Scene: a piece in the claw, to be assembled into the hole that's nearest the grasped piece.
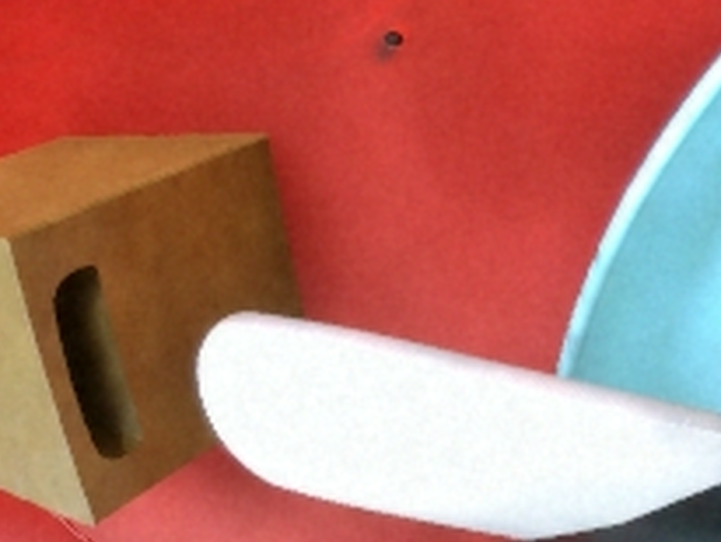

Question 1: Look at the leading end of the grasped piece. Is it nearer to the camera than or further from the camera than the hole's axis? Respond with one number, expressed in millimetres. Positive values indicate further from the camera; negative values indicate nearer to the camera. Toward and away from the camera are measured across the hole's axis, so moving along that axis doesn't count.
6.5
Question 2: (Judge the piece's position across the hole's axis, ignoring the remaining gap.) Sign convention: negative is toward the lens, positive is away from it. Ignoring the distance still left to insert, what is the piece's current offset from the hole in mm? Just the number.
6.5
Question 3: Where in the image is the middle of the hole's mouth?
(95, 368)
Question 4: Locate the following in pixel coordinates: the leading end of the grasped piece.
(208, 391)
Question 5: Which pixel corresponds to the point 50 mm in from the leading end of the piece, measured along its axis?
(575, 459)
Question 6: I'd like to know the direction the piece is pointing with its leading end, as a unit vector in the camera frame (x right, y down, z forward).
[-0.88, 0.00, 0.47]
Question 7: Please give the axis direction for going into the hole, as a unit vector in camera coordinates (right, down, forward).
[-0.89, 0.01, 0.46]
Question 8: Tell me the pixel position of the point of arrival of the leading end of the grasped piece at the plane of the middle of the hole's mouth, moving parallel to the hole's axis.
(134, 374)
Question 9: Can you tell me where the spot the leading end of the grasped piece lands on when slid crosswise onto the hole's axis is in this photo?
(169, 385)
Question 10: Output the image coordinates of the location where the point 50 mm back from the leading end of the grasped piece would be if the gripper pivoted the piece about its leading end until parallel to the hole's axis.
(578, 456)
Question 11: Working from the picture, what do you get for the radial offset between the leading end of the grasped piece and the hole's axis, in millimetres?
6.5 mm
